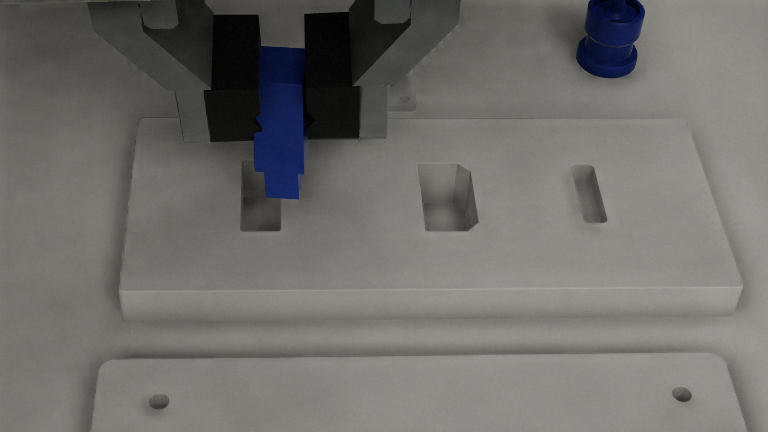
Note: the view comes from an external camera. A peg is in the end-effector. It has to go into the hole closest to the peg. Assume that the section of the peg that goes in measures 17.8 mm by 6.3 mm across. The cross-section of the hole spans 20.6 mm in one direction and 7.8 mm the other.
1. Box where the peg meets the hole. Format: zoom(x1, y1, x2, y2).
zoom(140, 10, 410, 280)
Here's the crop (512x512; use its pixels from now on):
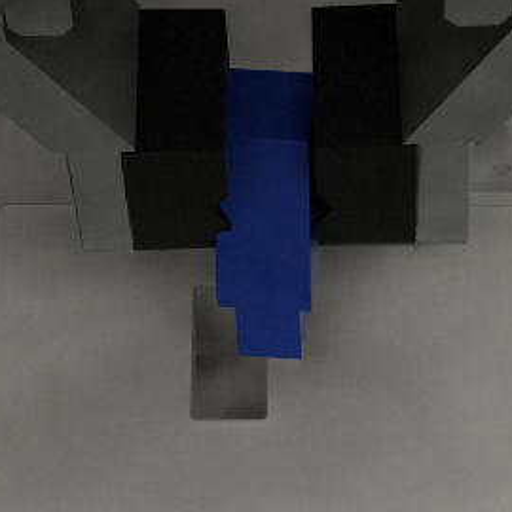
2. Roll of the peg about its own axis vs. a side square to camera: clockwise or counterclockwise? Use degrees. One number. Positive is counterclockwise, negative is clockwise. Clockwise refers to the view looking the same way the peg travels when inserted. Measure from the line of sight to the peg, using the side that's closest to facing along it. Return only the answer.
-9
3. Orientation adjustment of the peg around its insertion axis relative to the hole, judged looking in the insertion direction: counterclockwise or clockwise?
counterclockwise
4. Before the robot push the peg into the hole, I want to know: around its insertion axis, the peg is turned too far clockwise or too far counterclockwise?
Too far clockwise
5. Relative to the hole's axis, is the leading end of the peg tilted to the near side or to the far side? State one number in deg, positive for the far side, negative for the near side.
6
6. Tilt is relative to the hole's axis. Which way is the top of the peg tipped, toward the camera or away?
toward
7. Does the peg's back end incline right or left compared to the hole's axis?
left
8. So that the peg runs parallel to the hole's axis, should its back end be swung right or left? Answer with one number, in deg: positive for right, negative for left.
3
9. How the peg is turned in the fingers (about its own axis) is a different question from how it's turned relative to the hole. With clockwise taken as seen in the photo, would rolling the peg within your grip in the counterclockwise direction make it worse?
No
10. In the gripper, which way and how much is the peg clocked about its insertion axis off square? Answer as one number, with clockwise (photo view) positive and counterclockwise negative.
7°
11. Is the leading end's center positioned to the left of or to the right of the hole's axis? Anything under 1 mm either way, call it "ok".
right
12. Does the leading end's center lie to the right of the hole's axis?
yes
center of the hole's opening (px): (229, 349)
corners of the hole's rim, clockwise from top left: (193, 283), (266, 283), (267, 418), (190, 419)
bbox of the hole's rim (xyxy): [190, 283, 267, 419]
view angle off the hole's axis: 47 degrees
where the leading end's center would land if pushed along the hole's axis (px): (280, 346)
